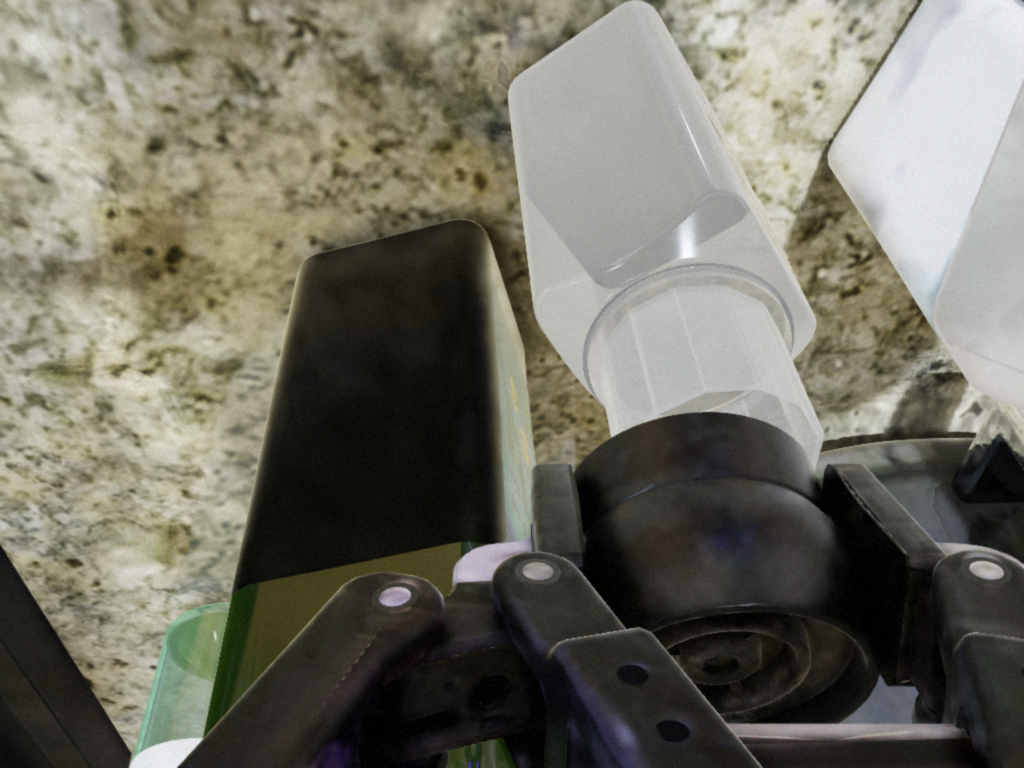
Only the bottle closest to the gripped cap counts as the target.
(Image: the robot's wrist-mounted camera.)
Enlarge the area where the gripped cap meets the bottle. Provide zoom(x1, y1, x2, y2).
zoom(370, 210, 870, 710)
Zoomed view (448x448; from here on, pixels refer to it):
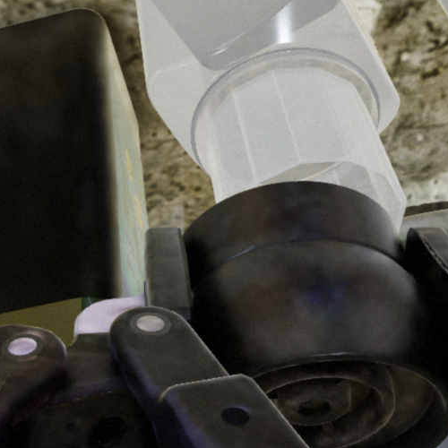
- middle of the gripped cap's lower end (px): (284, 259)
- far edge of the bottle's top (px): (328, 278)
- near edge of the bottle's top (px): (297, 160)
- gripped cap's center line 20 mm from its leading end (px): (300, 339)
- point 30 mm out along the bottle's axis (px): (348, 333)
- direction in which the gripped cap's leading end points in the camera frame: [-0.02, -0.68, 0.73]
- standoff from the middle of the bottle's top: 12.9 mm
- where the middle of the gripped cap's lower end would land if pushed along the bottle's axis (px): (273, 215)
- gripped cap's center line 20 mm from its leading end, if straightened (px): (305, 338)
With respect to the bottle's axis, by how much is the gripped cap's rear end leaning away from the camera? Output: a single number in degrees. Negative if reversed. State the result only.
0
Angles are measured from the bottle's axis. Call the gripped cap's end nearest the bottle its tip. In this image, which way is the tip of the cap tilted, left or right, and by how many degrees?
Right, 2 degrees
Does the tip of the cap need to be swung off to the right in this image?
No.
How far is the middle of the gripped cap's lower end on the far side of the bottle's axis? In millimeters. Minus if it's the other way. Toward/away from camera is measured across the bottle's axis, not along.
-6.2
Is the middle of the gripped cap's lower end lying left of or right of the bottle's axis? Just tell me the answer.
left
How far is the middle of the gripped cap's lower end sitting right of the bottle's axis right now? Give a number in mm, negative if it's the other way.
-8.2
